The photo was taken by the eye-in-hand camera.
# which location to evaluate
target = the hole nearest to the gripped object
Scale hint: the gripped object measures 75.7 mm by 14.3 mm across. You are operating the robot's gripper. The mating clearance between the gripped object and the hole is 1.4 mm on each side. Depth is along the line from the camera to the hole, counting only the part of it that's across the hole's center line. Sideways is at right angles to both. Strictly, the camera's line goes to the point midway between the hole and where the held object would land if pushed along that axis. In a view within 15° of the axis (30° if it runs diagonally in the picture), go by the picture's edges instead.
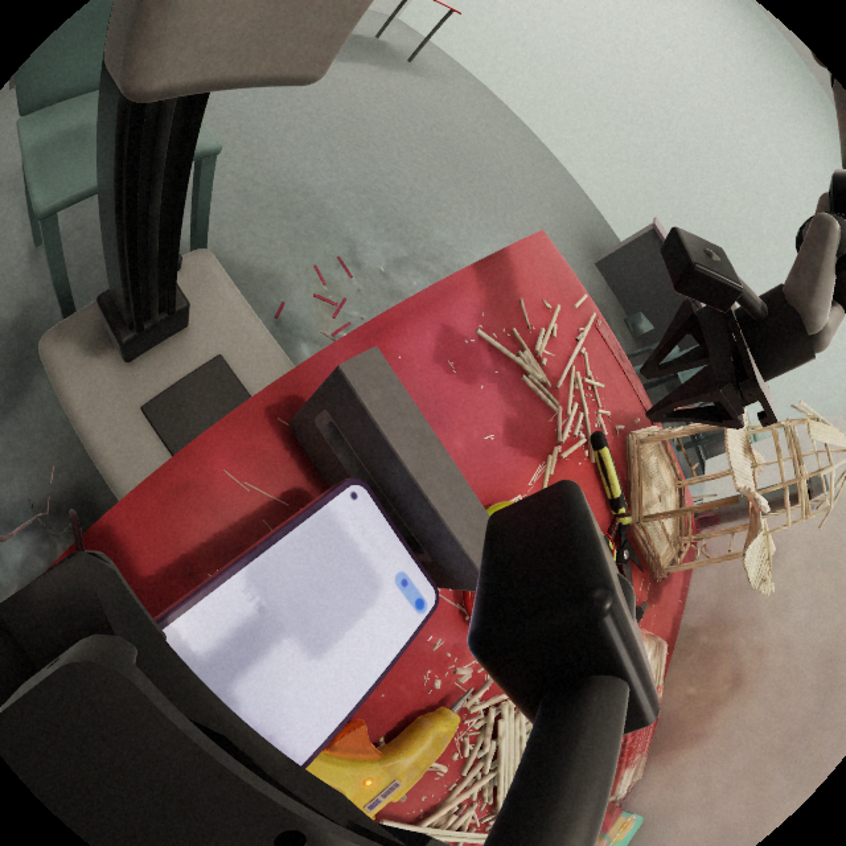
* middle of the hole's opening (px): [371, 492]
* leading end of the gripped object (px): [396, 539]
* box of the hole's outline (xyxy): [319, 419, 426, 553]
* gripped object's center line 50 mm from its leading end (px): [326, 610]
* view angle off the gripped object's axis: 55°
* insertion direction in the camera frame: [0.62, -0.48, 0.62]
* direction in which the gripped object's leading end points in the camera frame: [0.51, -0.38, 0.77]
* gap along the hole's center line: 7 mm
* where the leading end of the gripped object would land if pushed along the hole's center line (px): [406, 529]
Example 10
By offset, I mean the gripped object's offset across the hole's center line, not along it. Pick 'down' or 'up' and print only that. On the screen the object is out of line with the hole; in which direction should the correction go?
up
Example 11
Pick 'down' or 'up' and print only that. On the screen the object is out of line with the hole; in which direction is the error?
down
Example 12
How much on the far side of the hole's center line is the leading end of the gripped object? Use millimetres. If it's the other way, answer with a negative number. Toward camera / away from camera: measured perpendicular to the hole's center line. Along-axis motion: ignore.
0
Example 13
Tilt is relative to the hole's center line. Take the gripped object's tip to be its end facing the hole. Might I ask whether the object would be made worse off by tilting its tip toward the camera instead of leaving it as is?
No
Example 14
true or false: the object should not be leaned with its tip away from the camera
true
